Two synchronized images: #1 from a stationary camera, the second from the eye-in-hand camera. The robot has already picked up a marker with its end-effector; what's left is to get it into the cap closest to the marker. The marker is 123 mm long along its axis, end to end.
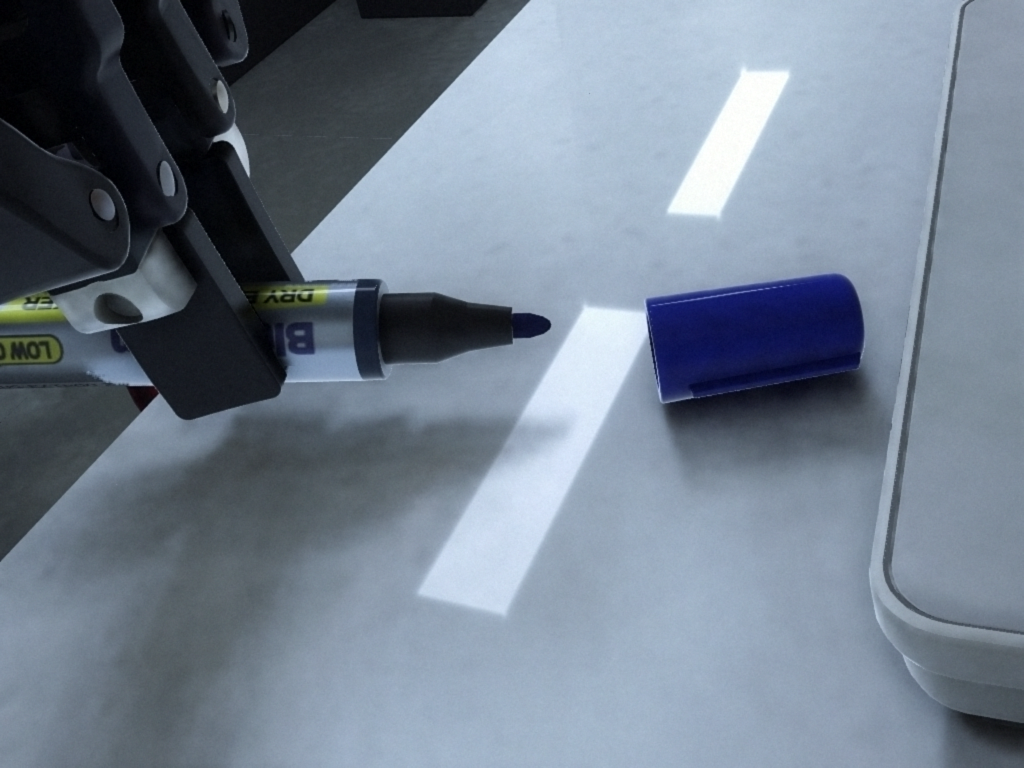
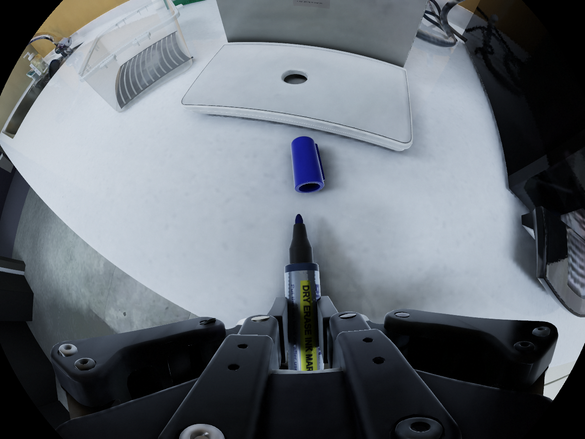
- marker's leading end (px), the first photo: (551, 324)
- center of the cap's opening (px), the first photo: (652, 351)
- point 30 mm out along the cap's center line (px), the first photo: (484, 378)
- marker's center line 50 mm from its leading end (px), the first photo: (279, 331)
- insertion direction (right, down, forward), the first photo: [0.98, -0.16, -0.09]
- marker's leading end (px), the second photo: (298, 214)
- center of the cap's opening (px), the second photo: (309, 187)
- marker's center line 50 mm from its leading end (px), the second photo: (303, 302)
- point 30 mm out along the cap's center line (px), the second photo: (316, 235)
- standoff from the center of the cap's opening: 16.9 mm
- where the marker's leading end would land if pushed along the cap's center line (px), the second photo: (295, 187)
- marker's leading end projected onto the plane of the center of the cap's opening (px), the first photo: (644, 309)
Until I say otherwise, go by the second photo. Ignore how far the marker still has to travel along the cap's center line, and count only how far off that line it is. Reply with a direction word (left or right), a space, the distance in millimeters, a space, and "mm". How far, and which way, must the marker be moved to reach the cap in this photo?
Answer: right 8.6 mm
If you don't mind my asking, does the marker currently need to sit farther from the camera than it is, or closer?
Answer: farther
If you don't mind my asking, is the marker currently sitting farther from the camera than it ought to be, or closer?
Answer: closer
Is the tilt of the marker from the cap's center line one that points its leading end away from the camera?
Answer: yes
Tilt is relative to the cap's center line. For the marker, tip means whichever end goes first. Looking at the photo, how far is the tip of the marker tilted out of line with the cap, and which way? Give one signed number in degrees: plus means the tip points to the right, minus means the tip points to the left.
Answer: 3°
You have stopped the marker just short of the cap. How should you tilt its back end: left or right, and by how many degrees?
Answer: Right, 3°
